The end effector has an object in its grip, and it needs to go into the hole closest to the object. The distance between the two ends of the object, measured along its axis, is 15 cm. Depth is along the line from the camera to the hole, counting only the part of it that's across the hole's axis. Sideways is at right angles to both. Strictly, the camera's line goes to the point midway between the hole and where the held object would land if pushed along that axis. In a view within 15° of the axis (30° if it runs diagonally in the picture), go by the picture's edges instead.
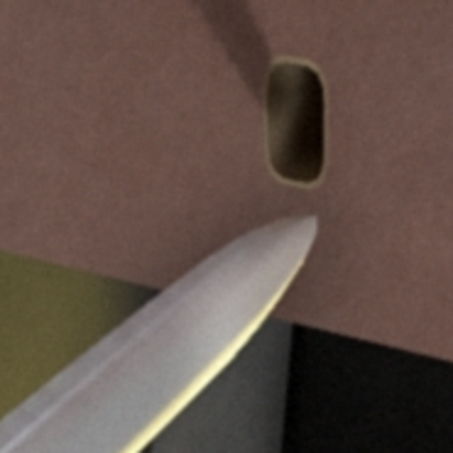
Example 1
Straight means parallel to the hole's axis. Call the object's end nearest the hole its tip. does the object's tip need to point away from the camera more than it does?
no
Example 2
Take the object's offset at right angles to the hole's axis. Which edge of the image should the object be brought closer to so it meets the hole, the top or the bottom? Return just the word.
top
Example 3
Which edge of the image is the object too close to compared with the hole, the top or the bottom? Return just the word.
bottom
